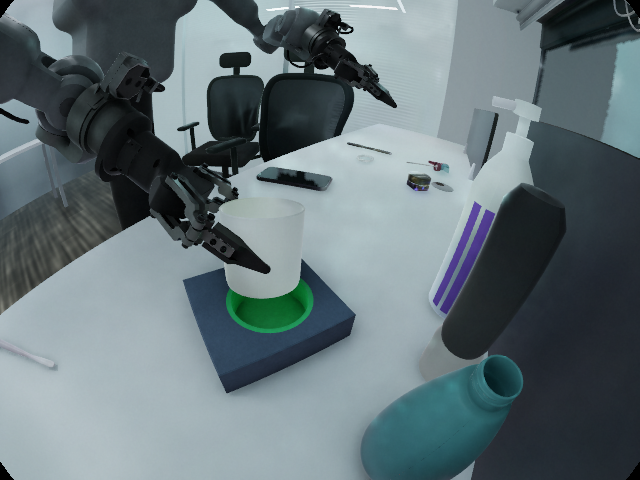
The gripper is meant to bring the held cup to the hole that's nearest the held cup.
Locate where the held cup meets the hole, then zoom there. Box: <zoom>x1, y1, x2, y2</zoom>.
<zoom>120, 130, 340, 350</zoom>
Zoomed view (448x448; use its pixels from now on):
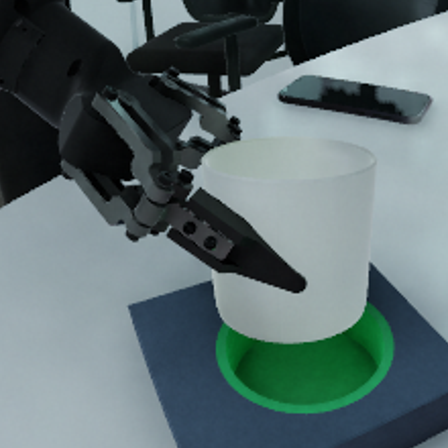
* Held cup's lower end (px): (291,304)
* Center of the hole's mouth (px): (304,341)
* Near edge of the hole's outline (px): (309,404)
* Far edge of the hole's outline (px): (301,289)
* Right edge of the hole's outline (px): (383,336)
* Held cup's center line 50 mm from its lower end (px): (289,211)
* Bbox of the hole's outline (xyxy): [225, 289, 384, 404]
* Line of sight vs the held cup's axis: 60°
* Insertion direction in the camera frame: [-0.09, 0.83, 0.55]
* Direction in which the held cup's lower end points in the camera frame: [-0.07, 0.93, 0.36]
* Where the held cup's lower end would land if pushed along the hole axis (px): (292,317)

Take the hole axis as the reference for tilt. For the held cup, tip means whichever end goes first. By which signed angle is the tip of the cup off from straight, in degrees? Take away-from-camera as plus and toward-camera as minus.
-13°

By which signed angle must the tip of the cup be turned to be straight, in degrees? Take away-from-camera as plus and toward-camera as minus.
+13°

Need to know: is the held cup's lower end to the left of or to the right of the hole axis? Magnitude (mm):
Left, 5.5 mm

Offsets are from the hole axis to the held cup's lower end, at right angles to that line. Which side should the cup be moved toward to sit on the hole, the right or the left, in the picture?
right

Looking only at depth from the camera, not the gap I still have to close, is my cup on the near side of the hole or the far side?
It's on the far side.

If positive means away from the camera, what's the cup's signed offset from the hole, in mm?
+17.4 mm
